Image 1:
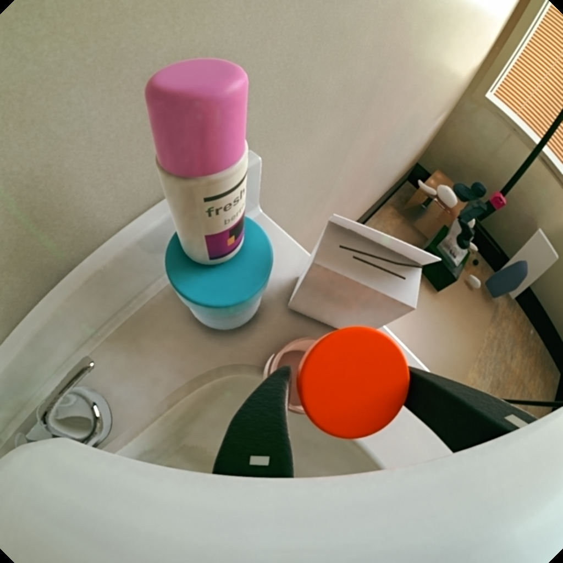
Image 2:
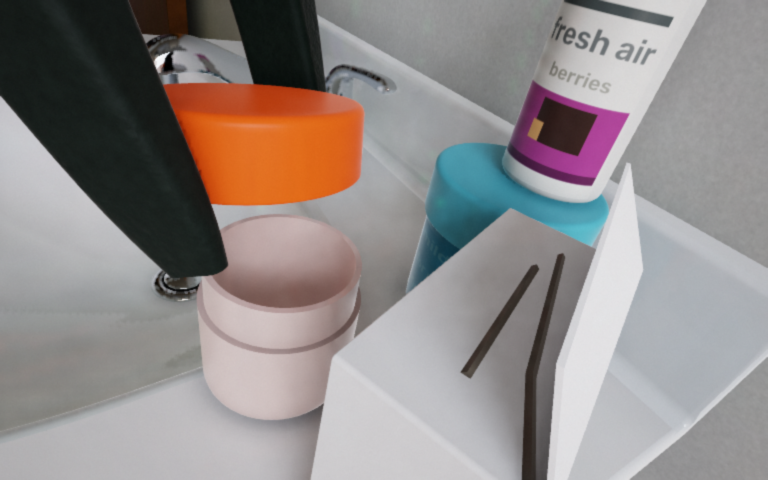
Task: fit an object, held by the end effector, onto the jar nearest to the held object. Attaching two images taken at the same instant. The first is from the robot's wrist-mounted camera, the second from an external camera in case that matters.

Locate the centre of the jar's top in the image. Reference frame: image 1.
(312, 375)

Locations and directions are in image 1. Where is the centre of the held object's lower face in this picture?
(348, 380)

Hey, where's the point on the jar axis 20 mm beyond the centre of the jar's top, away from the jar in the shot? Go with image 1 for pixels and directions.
(320, 373)

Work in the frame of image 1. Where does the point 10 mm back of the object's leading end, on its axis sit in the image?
(353, 382)

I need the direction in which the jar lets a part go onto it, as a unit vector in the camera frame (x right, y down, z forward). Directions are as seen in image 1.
[-0.15, 0.38, 0.91]

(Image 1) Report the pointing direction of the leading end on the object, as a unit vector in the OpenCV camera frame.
[-0.01, 0.26, 0.97]

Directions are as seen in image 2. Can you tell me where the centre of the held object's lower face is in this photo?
(254, 167)

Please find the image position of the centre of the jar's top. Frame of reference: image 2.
(285, 256)

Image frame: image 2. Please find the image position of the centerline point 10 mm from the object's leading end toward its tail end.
(252, 128)

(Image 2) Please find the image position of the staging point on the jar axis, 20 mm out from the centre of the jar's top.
(288, 203)

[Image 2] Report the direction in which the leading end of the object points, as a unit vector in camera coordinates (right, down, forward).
[-0.08, 0.90, 0.43]

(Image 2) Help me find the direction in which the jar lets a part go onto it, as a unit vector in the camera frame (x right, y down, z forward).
[-0.18, 0.80, 0.56]

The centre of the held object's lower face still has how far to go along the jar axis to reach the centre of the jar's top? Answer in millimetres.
35 mm

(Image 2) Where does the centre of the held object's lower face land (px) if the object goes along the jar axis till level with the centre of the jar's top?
(253, 270)

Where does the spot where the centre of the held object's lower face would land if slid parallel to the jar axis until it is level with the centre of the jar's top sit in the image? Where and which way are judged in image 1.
(328, 382)

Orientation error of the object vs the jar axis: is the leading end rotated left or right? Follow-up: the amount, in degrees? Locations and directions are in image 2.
4° right

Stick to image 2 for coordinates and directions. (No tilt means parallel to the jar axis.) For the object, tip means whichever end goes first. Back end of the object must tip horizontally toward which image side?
Right

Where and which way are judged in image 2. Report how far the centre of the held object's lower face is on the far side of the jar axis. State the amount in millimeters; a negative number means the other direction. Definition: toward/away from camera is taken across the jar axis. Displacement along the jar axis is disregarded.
-7

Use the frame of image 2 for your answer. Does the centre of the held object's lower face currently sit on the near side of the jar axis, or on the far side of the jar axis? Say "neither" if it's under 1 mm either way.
Near side

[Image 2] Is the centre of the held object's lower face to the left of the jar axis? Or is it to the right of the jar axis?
Left

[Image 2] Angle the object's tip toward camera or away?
away

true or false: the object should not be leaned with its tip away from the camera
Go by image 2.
false
